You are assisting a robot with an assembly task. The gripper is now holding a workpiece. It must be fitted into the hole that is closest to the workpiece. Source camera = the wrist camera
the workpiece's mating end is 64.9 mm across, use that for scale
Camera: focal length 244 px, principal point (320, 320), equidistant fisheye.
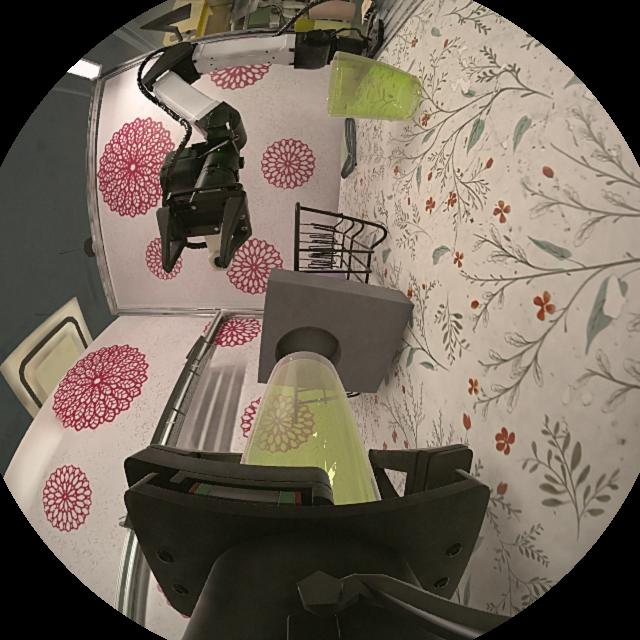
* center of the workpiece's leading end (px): (304, 377)
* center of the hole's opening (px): (308, 355)
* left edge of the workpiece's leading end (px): (272, 378)
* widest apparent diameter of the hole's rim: 66 px
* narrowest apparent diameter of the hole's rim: 53 px
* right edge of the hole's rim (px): (341, 353)
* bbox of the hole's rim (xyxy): [274, 326, 341, 379]
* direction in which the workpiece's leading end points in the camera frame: [-0.06, -0.40, 0.91]
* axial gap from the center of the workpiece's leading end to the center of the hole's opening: 34.5 mm
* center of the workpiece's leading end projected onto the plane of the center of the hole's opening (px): (303, 355)
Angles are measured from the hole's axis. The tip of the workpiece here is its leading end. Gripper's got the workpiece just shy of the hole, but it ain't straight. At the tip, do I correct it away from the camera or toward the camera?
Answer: Toward
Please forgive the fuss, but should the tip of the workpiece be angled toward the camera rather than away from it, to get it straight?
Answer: Yes
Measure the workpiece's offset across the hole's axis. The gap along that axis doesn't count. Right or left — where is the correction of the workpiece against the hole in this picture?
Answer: Right
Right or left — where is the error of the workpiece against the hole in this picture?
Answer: Left
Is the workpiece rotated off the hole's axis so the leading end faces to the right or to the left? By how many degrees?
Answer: right, 1°
